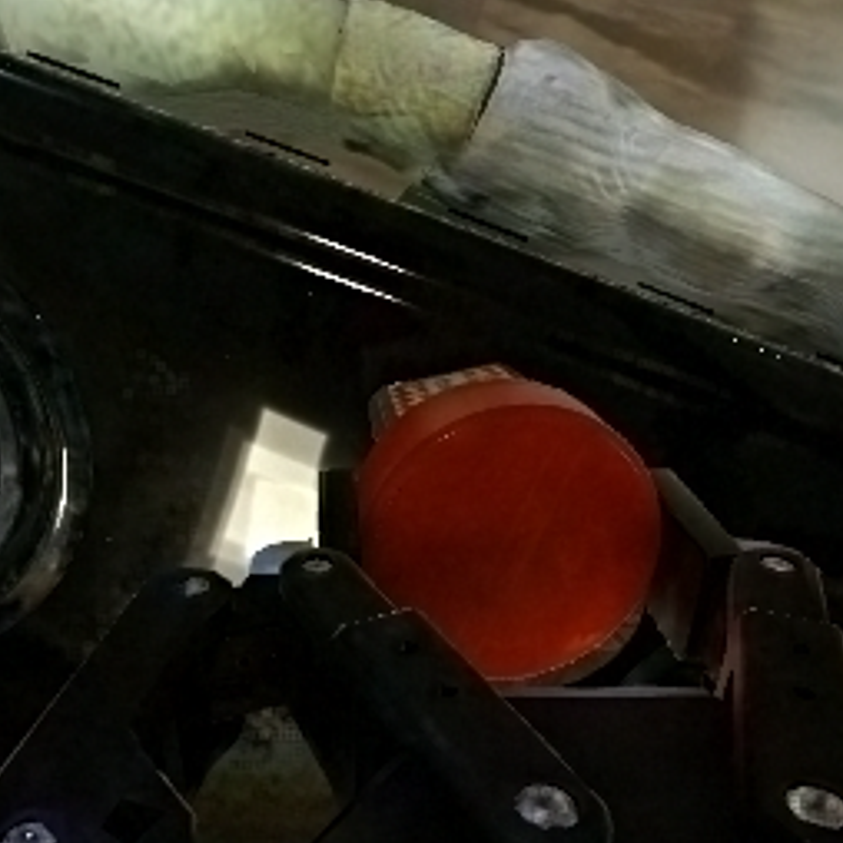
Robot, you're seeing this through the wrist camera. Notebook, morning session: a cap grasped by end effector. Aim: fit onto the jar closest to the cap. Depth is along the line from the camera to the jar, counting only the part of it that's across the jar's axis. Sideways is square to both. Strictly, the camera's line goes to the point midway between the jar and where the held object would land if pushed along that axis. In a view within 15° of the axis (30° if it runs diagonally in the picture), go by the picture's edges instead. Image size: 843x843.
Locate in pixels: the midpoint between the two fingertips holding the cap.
(486, 506)
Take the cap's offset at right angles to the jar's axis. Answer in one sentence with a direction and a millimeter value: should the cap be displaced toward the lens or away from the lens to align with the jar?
It should be displaced 26 mm away from the lens.
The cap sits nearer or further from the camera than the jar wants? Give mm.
Nearer, 26 mm.
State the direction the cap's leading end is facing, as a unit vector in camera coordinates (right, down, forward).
[-0.04, -0.42, 0.91]
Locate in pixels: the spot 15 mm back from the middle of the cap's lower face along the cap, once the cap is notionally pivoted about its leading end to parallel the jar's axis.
(501, 537)
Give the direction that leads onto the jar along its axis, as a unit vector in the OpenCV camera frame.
[0.01, -0.36, 0.93]
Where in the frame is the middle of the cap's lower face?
(487, 512)
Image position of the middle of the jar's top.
(535, 593)
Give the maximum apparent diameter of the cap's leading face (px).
280
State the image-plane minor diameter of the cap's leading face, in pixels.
245
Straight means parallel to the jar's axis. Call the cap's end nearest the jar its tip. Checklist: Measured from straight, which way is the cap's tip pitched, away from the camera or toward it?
The tip is pitched 4.5° toward the camera.
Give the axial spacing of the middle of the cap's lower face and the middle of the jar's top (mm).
8
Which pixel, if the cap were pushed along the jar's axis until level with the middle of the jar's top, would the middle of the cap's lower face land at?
(480, 500)
